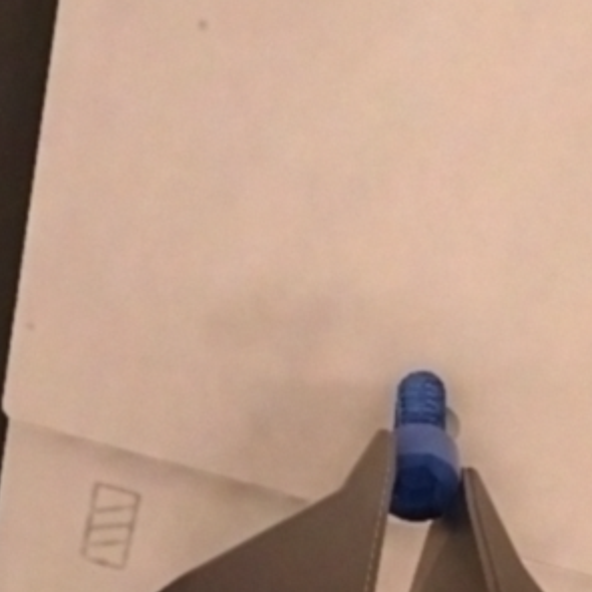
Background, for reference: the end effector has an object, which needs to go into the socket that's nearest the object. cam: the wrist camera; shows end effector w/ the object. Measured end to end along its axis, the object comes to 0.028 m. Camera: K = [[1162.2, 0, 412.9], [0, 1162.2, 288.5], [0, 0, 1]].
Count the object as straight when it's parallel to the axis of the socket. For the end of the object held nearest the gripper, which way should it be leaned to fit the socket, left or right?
left

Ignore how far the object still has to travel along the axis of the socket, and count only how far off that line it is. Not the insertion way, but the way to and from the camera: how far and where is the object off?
8.0 mm too close to the camera

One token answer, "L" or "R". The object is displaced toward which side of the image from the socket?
L
